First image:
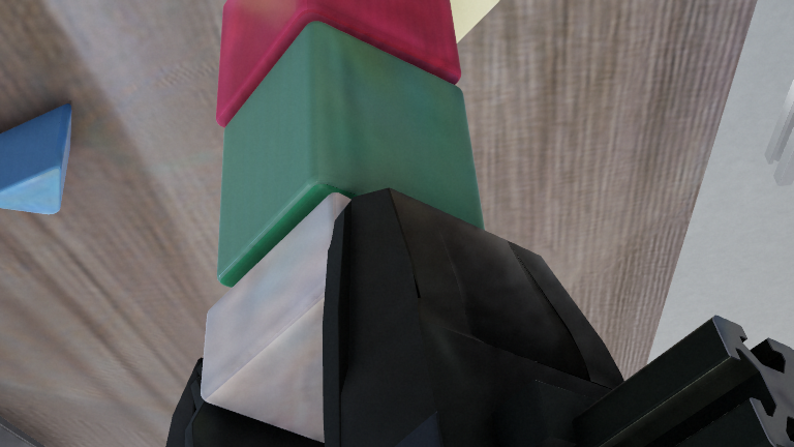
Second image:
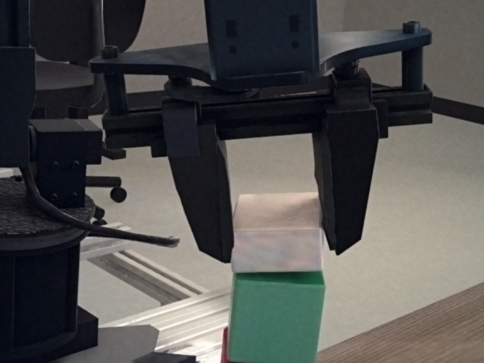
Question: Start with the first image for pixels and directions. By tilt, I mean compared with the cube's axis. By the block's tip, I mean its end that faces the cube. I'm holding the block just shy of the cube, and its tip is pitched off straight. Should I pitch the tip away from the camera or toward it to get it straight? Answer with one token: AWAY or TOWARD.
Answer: TOWARD

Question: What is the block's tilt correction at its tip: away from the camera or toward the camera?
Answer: The tip needs 11° toward the camera.

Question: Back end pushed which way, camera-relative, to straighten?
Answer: Away from the camera.

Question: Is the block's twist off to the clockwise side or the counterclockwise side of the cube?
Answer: clockwise
